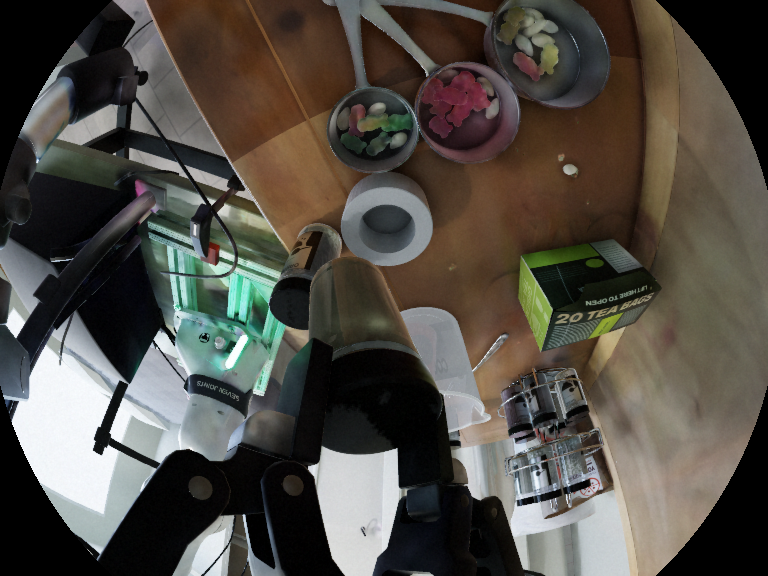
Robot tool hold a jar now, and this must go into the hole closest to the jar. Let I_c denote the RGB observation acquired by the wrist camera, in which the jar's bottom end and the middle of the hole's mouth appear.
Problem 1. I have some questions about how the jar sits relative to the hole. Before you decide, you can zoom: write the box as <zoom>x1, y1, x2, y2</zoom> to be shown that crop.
<zoom>160, 110, 590, 540</zoom>
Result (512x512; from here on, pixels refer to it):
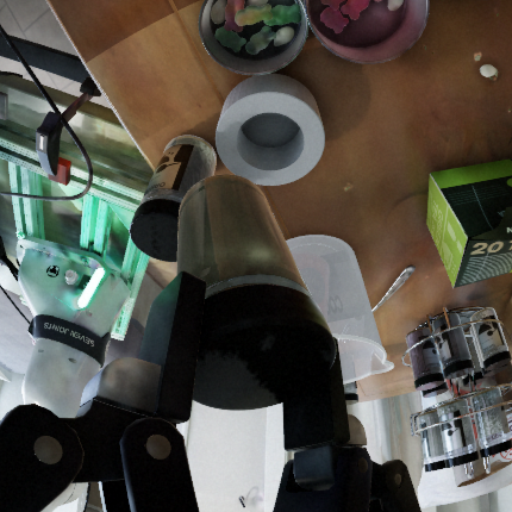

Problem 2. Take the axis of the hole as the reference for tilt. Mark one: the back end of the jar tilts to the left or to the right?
right

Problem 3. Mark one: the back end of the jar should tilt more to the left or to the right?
left

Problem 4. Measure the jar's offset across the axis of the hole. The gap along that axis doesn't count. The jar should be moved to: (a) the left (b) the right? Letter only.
b

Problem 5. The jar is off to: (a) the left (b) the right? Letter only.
a

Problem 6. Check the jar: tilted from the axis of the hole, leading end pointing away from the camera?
Yes

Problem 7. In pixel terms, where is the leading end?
[223, 214]

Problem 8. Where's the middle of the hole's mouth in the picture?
[270, 143]

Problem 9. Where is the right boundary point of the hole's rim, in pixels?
[303, 146]

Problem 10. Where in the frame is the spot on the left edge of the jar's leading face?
[179, 214]

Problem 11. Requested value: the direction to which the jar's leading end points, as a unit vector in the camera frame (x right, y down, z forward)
[-0.21, -0.47, 0.85]

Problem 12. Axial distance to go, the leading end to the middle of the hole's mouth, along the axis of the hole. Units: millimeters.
68.3 mm

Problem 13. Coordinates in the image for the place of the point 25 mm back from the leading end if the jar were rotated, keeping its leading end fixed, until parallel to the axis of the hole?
[217, 254]

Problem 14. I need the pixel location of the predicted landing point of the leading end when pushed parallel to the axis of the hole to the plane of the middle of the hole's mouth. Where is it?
[236, 141]

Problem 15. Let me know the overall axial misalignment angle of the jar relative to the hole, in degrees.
19

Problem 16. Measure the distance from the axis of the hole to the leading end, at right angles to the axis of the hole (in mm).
22.2
